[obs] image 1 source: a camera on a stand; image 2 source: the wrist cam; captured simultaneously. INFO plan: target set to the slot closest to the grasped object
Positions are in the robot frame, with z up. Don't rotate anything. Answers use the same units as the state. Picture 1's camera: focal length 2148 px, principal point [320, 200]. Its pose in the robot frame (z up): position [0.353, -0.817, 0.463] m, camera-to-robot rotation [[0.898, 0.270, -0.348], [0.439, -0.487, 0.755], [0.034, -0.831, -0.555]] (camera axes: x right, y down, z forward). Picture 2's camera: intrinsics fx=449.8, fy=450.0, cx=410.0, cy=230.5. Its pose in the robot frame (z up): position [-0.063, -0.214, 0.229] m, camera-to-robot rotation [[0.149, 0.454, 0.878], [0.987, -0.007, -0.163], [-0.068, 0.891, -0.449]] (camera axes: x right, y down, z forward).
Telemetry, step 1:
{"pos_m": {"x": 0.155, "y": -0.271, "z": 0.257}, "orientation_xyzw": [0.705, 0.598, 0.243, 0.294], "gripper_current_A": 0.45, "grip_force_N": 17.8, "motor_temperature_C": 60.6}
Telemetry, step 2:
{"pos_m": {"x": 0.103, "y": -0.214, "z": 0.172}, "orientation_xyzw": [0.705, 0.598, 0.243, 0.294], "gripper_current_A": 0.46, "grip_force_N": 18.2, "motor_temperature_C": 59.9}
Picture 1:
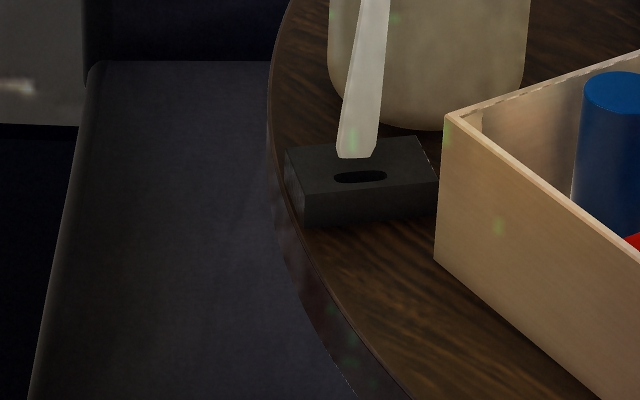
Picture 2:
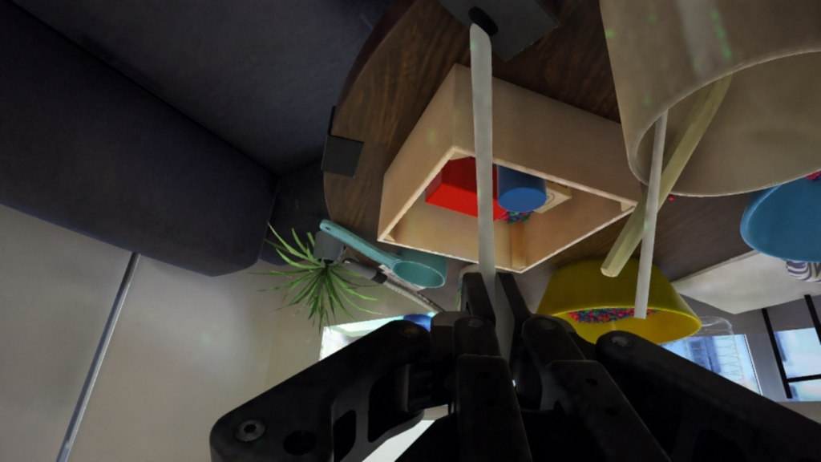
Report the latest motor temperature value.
59.9 C
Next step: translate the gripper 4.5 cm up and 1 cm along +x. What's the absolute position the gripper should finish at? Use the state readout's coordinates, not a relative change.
{"x": 0.113, "y": -0.214, "z": 0.217}
